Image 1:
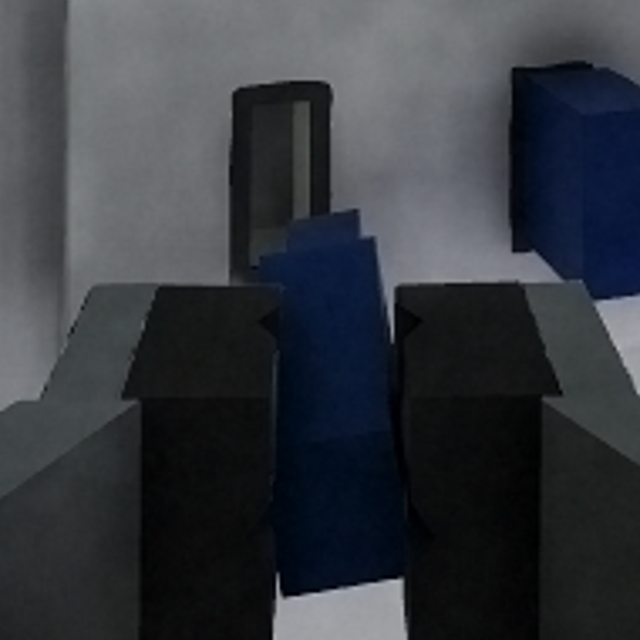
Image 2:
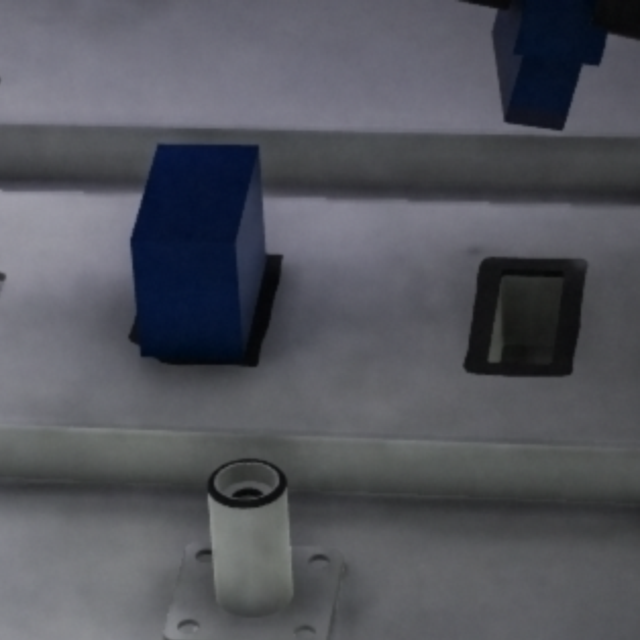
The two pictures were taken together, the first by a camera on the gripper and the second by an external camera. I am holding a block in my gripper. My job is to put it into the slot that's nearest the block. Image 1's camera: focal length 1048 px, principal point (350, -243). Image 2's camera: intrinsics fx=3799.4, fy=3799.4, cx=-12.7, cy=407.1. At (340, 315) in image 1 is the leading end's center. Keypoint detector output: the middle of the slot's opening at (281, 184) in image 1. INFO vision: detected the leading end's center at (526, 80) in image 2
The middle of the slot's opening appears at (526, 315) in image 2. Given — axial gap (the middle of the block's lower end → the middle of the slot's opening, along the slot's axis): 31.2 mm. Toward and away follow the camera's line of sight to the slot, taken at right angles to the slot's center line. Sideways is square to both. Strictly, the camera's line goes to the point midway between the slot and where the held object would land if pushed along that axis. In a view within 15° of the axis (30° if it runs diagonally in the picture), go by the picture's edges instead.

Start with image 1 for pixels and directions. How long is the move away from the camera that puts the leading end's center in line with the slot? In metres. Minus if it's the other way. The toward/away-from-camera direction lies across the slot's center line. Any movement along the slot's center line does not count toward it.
0.0003

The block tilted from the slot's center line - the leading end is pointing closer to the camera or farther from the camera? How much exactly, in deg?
7.0° farther

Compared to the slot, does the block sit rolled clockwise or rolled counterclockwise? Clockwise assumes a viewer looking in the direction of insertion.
Counterclockwise

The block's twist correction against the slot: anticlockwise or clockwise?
The twist correction is clockwise.

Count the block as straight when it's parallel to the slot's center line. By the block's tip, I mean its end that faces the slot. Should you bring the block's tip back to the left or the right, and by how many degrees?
The left, 12.6°

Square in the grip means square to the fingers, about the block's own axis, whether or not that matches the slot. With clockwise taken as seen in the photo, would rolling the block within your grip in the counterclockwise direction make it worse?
Yes
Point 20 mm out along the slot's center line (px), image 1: (318, 260)
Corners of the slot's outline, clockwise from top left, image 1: (250, 105), (312, 100), (311, 263), (249, 270)
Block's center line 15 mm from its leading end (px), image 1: (338, 414)
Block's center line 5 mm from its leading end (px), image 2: (537, 42)
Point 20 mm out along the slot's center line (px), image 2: (523, 166)
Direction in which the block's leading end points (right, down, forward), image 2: [-0.15, 0.78, 0.61]
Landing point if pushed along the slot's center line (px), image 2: (530, 316)
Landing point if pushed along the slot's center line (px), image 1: (277, 184)

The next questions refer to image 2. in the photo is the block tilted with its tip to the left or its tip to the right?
left

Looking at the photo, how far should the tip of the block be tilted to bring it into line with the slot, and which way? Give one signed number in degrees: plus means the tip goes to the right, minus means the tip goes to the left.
14.2°
